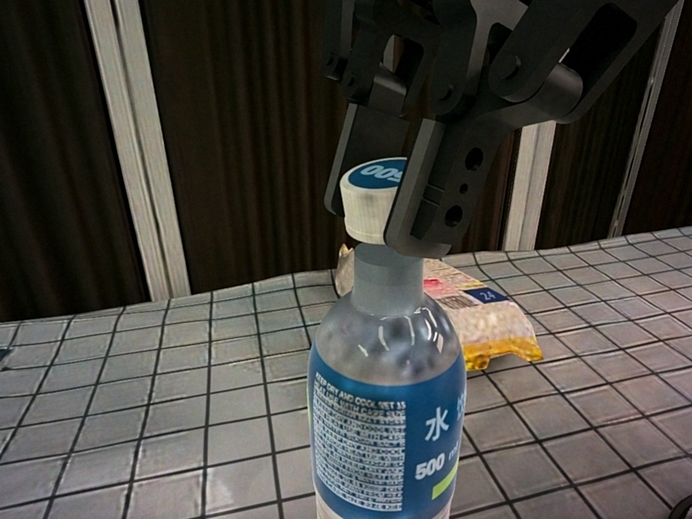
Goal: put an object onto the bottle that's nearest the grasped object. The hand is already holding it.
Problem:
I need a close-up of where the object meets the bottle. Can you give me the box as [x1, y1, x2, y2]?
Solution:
[280, 130, 470, 320]
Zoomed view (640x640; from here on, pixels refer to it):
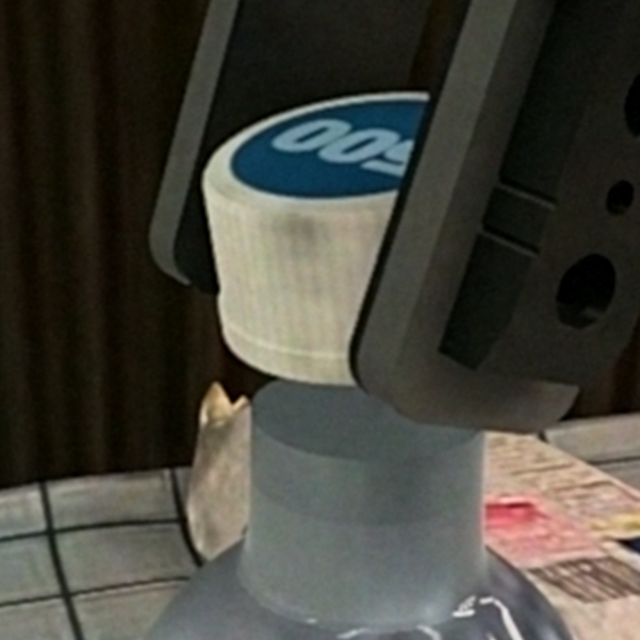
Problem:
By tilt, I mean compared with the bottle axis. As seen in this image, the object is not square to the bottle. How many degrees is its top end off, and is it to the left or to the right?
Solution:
7 degrees, to the left
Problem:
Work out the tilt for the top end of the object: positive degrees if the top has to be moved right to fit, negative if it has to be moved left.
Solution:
+7°
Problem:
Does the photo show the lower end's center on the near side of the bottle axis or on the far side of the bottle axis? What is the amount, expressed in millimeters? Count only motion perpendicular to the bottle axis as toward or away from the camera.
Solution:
Near side, 4.8 mm
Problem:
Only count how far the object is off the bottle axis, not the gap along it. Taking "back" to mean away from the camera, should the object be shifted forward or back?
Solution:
back
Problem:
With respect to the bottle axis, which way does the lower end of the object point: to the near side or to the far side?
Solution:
Far side
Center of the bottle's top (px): (368, 408)
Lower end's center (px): (378, 307)
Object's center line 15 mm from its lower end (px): (362, 166)
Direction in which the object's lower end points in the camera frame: [0.15, 0.85, 0.51]
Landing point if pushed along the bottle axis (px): (375, 428)
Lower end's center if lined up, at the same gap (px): (371, 291)
